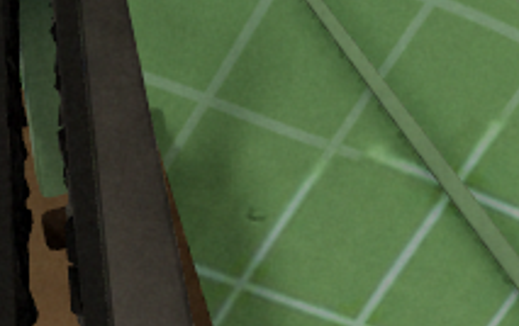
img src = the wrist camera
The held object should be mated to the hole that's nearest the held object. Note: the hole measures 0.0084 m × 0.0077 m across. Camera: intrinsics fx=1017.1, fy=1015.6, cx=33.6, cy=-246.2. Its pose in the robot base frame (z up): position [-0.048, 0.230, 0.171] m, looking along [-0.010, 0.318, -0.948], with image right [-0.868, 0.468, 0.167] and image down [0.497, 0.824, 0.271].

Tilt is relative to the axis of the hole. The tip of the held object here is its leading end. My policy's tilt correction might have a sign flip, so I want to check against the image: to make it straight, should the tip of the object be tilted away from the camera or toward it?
The tip should be tilted away from the camera.
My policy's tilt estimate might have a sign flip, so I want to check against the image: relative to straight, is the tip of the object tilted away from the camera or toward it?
The tip is tilted toward the camera.
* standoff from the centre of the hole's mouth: 31.2 mm
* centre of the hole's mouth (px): (64, 227)
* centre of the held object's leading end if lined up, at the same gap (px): (59, 163)
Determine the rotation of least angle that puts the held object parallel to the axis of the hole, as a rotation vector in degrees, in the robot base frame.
[-2, 1, 0]
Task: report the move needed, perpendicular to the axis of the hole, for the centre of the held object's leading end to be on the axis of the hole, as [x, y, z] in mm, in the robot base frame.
[-1.4, -0.9, -2.3]
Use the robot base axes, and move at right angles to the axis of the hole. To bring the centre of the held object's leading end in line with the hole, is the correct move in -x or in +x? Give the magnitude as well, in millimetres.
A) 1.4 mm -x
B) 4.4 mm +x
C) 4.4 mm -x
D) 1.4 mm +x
A
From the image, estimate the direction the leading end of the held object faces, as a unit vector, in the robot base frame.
[0.29, 0.84, -0.46]
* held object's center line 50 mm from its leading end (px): (39, 25)
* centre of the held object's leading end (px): (57, 180)
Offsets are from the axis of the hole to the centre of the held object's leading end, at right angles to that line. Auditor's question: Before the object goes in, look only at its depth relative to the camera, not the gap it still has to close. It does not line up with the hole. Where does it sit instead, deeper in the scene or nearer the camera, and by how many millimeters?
Nearer the camera, 2.8 mm
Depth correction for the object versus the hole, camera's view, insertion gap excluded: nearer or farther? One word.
farther
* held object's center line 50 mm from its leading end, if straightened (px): (44, 36)
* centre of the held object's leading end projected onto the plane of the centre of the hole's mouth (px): (62, 242)
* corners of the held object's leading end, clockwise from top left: (33, 168), (71, 158), (81, 191), (42, 202)
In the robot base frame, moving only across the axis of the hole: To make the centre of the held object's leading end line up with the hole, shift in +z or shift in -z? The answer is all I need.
-z
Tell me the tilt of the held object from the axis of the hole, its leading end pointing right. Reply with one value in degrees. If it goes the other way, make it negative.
1
